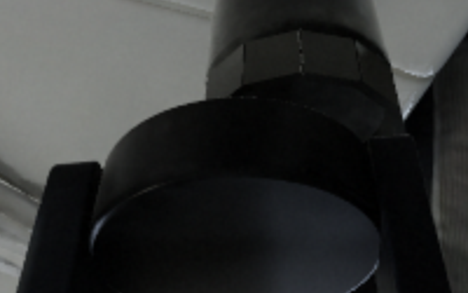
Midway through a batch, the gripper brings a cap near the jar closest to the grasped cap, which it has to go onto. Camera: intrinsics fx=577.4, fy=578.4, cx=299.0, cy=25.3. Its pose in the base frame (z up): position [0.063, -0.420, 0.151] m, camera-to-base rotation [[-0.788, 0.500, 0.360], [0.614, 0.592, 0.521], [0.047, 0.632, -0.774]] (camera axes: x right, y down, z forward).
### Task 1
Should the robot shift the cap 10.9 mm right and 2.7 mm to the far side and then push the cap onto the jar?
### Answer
Yes. It's already straight, so go ahead.

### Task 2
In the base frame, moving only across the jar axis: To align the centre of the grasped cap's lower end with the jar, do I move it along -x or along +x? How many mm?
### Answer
-x, 6.8 mm

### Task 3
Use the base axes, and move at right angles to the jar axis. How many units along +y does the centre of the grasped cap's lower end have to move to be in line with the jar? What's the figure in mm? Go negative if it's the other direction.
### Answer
9.0

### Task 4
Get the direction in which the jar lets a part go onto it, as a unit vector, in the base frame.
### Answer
[0.00, 0.00, -1.00]

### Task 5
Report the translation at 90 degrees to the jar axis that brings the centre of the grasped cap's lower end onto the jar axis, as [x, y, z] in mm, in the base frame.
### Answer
[-6.8, 9.0, 0.0]
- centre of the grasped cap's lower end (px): [241, 186]
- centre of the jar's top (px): [302, 149]
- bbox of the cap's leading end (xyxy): [103, 95, 374, 254]
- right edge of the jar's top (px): [408, 146]
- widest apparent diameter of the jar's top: 212 px
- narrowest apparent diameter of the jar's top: 137 px
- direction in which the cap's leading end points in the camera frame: [-0.06, -0.65, 0.76]
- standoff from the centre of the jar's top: 9.7 mm
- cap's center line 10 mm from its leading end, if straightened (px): [239, 241]
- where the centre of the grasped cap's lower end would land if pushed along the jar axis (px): [243, 141]
